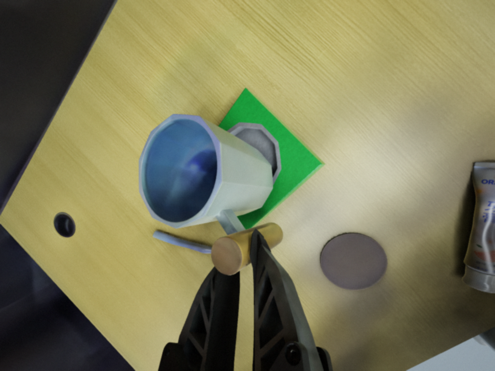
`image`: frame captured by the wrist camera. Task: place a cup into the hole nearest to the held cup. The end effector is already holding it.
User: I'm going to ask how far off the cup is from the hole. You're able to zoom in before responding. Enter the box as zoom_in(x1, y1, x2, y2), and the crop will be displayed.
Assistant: zoom_in(110, 50, 320, 260)
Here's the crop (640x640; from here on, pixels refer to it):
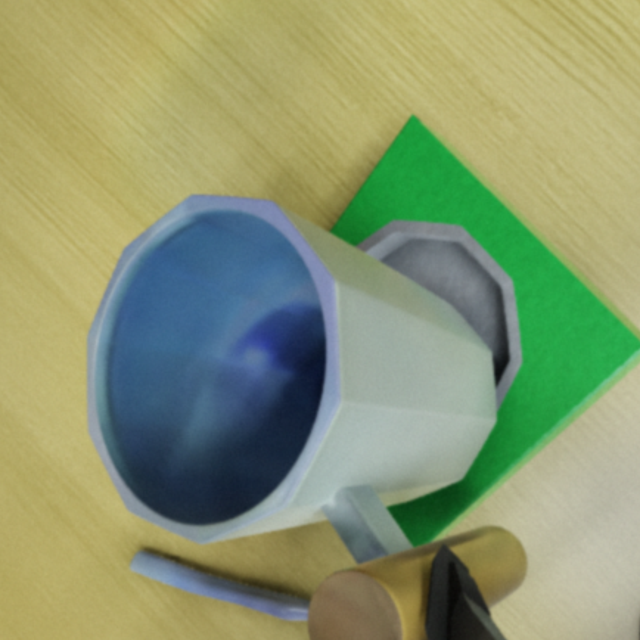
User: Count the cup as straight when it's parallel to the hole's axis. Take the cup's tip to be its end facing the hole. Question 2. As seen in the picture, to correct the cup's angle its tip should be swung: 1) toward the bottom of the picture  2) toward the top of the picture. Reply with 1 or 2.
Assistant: 2
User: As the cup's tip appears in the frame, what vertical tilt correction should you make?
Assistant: Tip tilted up
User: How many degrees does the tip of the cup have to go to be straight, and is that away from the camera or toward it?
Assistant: 3°, toward the camera
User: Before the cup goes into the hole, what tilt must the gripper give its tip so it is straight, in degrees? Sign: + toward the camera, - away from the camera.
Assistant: +3°
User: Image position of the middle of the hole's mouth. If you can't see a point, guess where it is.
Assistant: x=408, y=340
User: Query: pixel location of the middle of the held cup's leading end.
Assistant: x=401, y=397
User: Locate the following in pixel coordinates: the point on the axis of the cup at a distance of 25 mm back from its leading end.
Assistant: x=368, y=392
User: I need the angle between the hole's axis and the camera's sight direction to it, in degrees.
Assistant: 30
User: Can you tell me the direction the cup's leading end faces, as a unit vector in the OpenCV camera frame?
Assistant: [0.44, 0.05, 0.89]
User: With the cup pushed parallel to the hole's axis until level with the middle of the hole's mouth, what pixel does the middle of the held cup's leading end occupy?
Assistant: x=412, y=395
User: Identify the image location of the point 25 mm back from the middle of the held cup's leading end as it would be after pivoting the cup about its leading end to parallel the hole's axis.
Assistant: x=366, y=402
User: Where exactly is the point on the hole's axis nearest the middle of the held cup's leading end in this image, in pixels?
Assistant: x=397, y=340
